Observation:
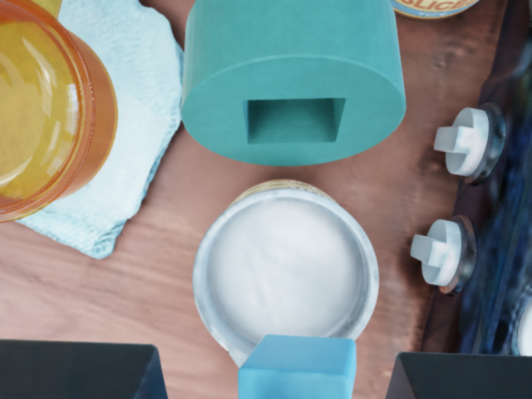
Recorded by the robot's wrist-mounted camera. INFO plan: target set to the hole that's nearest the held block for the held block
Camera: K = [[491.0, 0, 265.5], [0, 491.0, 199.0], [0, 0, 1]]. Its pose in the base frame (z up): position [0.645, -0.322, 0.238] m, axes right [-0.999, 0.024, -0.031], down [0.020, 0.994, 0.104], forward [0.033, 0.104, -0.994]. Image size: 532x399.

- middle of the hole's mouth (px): (292, 122)
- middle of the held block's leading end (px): (300, 351)
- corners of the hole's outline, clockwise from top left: (241, 100), (346, 97), (335, 142), (247, 144)
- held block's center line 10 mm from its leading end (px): (301, 384)
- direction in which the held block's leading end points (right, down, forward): [-0.03, -1.00, -0.06]
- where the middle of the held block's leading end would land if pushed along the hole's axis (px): (292, 136)
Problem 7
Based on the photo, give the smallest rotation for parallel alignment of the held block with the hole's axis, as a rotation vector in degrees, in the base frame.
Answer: [23, 0, 0]
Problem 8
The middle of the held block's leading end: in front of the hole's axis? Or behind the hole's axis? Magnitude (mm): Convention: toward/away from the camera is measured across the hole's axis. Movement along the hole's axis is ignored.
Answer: 9.7 mm behind
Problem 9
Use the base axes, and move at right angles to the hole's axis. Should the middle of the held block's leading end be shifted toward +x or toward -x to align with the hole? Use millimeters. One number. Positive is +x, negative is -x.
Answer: 0.2
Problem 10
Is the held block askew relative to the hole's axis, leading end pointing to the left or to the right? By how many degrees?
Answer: 1° right
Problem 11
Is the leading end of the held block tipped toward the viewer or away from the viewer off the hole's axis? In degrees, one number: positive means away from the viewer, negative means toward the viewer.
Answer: -23
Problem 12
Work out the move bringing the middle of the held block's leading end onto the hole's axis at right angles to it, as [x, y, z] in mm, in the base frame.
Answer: [0.2, -4.2, 8.7]
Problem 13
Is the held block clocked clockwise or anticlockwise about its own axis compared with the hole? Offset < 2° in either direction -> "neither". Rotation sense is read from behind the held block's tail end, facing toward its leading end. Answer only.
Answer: anticlockwise
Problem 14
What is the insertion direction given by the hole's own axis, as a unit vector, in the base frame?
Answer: [0.01, -0.90, -0.43]
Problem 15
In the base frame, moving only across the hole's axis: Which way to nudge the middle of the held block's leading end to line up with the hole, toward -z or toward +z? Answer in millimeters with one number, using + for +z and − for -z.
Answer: 8.7
